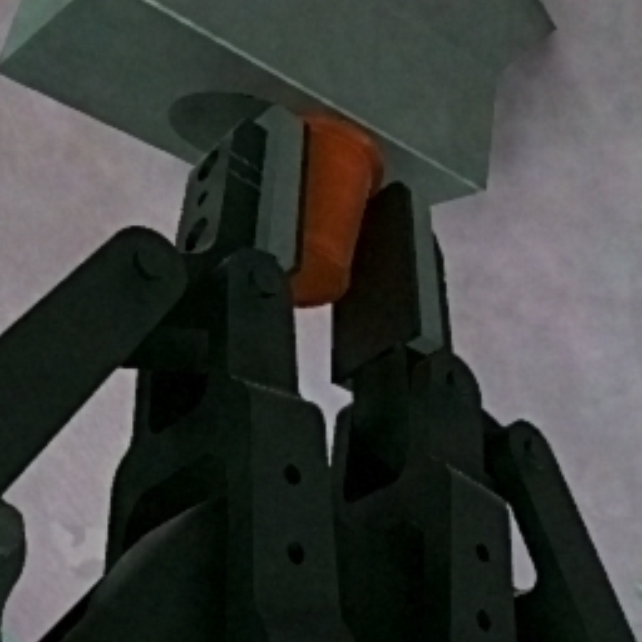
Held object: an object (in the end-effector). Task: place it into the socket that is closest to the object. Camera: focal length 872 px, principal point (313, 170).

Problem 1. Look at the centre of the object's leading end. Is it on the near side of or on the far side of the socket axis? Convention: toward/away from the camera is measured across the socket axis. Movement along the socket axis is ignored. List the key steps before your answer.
Leading end at (309, 162), socket at (243, 132)
Gap along the axis ≈ 5.4 mm
Pushed straight in, it lands at (314, 140)
Its miss has a component of 7.1 px to the near side
Scale that way ≈ 2.1 px/mm
Offset = 7.1 / 2.1 = 3.4 mm
=> near side
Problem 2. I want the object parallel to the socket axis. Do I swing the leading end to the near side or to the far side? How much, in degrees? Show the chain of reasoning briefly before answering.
If it were straight, the object would be seen about 65° from end-on
It's seen about 50° from end-on
Its tail end leans 65 - 50 = 15° to the near side, so its leading end points to the far side
=> 15 deg to the near side
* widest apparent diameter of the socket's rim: 155 px
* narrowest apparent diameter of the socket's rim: 68 px
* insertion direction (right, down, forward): [0.17, -0.89, 0.42]
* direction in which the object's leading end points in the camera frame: [0.11, -0.76, 0.64]
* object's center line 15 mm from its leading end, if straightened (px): (296, 229)
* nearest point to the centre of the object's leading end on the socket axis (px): (238, 154)
